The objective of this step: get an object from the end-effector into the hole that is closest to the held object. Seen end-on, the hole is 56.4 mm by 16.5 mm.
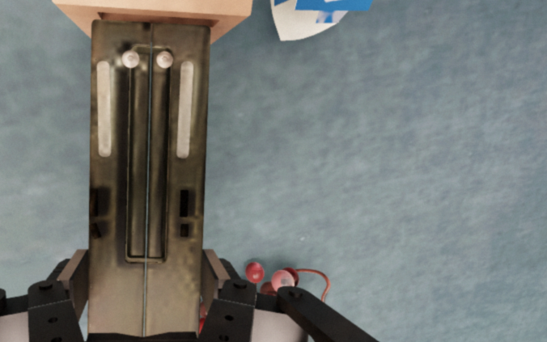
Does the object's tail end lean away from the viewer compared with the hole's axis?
no
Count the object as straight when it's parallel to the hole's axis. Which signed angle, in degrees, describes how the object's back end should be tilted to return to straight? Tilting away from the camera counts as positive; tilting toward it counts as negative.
+16°
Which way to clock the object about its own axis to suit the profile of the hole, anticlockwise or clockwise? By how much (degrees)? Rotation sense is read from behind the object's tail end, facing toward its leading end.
1° clockwise
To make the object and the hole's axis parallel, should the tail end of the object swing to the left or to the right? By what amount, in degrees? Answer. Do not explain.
0°
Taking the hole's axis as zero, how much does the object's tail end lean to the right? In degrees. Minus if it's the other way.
0
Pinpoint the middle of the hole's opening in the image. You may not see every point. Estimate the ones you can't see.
[158, 20]
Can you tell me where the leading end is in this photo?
[151, 29]
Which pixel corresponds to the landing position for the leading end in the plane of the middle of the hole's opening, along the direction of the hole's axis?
[151, 20]
